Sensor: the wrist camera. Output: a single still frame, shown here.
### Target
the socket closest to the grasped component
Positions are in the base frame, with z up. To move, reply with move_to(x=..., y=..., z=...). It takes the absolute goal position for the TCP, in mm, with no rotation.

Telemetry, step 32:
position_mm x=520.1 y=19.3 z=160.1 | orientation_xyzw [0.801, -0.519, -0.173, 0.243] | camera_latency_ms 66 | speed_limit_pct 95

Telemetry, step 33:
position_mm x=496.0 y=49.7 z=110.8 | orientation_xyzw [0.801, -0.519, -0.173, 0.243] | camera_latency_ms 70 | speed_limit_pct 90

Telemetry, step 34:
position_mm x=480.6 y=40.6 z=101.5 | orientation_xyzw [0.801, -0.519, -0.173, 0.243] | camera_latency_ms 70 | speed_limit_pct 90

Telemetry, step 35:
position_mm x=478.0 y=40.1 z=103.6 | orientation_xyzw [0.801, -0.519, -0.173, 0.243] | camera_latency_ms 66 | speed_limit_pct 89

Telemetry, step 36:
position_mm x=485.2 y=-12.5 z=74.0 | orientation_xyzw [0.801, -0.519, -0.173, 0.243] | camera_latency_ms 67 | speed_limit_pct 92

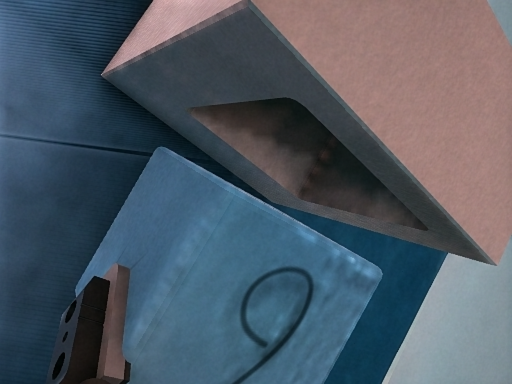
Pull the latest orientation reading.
[0.801, -0.519, -0.173, 0.243]
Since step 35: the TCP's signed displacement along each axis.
x=7.2 y=-52.6 z=-29.6
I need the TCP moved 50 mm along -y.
move_to(x=485.2, y=-62.5, z=74.0)
